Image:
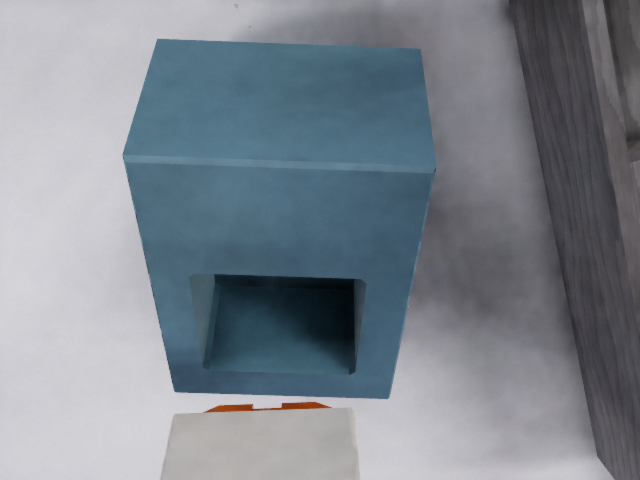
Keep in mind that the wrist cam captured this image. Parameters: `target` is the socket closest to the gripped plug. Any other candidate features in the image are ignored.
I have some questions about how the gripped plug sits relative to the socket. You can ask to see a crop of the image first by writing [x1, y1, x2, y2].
[80, 90, 470, 480]
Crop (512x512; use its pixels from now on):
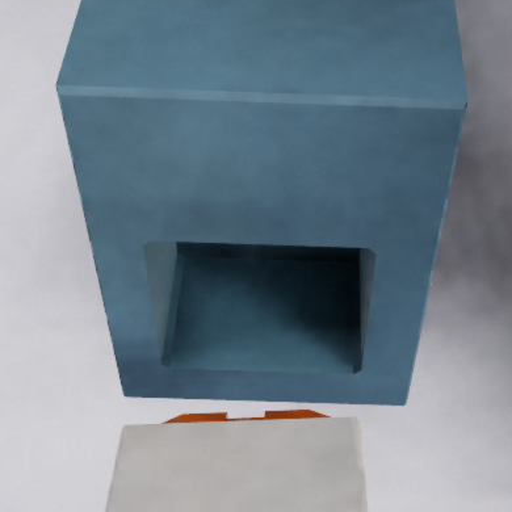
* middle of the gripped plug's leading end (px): (250, 456)
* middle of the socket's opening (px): (260, 313)
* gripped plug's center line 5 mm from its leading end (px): (248, 488)
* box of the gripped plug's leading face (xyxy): [153, 404, 341, 505]
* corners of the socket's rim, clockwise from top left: (141, 240), (377, 248), (360, 374), (161, 368)
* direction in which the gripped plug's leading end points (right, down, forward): [-0.02, -0.52, 0.86]
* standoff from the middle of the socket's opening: 15.1 mm
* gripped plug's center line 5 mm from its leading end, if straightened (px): (247, 495)
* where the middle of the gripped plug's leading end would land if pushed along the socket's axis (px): (257, 350)
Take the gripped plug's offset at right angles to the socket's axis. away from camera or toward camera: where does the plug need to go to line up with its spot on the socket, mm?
toward camera, 8.5 mm
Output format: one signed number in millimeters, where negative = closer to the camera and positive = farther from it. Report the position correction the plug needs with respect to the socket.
-8.5
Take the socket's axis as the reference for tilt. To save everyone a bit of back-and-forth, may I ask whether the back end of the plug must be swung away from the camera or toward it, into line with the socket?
Away
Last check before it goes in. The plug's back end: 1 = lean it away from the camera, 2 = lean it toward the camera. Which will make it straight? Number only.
1
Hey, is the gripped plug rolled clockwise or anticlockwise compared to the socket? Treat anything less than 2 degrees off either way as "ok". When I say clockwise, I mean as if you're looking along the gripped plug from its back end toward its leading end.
anticlockwise
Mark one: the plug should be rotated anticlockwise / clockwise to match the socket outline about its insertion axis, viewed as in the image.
clockwise
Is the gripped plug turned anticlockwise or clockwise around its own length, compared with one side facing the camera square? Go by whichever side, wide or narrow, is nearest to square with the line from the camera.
anticlockwise
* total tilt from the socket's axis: 16.6 degrees
